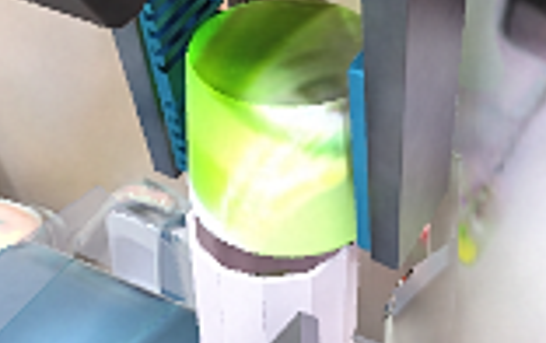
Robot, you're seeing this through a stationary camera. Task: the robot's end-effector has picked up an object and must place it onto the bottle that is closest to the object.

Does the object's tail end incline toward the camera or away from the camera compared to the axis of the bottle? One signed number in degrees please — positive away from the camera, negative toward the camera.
0

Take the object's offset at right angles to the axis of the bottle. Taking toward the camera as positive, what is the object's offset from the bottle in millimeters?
-6.9 mm

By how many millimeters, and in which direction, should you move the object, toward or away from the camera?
6.9 mm toward the camera

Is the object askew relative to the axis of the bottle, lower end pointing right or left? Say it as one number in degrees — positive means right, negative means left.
0

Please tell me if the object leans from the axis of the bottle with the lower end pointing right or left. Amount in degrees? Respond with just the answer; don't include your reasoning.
0 deg
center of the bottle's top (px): [272, 220]
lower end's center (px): [289, 188]
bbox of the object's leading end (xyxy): [189, 127, 389, 259]
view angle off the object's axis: 49 deg
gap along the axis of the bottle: 0.0023 m
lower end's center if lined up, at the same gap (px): [271, 211]
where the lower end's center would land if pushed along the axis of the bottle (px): [289, 196]
